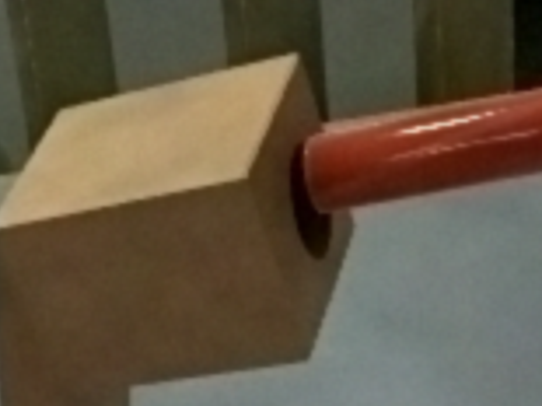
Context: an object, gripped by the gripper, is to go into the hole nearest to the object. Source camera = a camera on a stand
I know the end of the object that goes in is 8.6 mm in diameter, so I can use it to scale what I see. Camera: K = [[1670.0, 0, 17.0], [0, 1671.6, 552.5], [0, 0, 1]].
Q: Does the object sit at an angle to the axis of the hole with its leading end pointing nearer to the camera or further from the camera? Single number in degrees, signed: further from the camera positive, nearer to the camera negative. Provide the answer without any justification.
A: -1.4

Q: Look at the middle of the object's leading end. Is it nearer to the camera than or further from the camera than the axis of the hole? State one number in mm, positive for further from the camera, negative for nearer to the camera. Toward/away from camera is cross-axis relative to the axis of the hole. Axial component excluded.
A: -3

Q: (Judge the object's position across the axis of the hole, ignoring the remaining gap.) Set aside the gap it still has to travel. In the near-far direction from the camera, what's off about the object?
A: It's too near the camera.
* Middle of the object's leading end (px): (315, 175)
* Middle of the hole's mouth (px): (311, 201)
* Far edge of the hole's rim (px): (329, 197)
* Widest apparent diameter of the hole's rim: 119 px
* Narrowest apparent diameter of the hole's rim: 38 px
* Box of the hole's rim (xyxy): [290, 142, 331, 260]
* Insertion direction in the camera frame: [-0.87, 0.08, 0.50]
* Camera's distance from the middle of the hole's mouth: 19.7 cm
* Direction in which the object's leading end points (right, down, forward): [-0.88, 0.08, 0.47]
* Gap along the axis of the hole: 2 mm
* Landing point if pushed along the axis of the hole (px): (300, 178)
